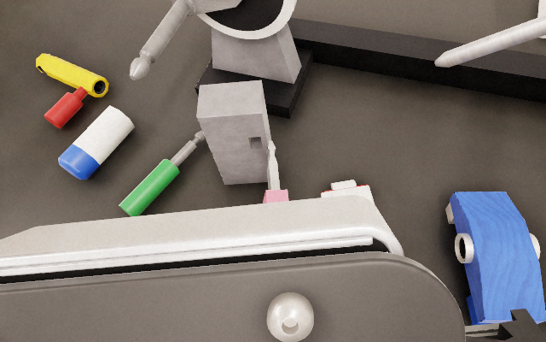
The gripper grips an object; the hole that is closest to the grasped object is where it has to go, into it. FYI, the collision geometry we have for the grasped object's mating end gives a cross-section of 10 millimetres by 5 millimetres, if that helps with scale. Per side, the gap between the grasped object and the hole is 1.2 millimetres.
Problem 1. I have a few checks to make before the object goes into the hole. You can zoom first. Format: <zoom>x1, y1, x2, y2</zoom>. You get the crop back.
<zoom>240, 130, 340, 230</zoom>
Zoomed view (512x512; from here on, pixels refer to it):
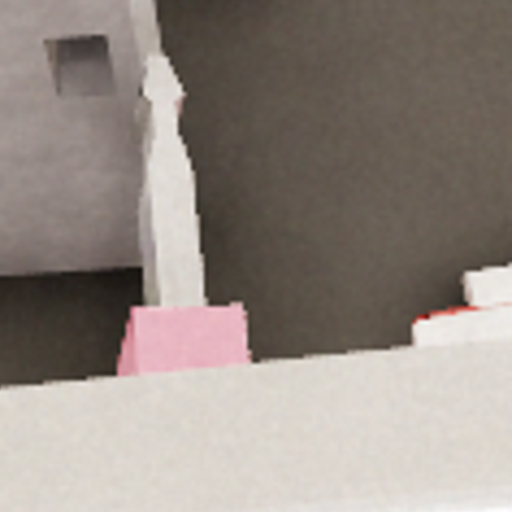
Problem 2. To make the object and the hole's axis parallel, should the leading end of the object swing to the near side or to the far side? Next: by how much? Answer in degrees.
1 deg to the far side
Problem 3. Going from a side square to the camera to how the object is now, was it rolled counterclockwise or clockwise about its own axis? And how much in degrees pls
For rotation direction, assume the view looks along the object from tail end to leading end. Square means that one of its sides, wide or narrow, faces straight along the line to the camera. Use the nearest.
10 deg clockwise
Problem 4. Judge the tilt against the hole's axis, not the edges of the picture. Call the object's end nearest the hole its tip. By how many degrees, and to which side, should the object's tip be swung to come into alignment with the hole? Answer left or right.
3 degrees, right
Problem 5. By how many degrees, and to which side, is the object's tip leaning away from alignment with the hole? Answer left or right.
3 degrees, left
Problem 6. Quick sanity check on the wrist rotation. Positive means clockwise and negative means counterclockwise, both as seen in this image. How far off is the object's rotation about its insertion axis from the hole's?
13°
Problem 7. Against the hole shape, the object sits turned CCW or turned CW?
CW
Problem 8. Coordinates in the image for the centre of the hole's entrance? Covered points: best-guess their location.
[81, 67]
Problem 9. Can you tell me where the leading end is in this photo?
[153, 70]
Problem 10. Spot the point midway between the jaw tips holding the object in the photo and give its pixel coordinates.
[202, 492]
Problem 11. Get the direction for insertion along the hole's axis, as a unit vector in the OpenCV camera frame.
[-0.02, -0.86, 0.51]
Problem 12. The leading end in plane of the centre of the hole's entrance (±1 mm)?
Yes
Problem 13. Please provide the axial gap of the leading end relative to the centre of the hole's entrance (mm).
0.5
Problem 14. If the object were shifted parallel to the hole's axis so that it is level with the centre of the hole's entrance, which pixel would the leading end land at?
[153, 66]
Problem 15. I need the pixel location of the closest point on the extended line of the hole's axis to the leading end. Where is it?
[81, 71]
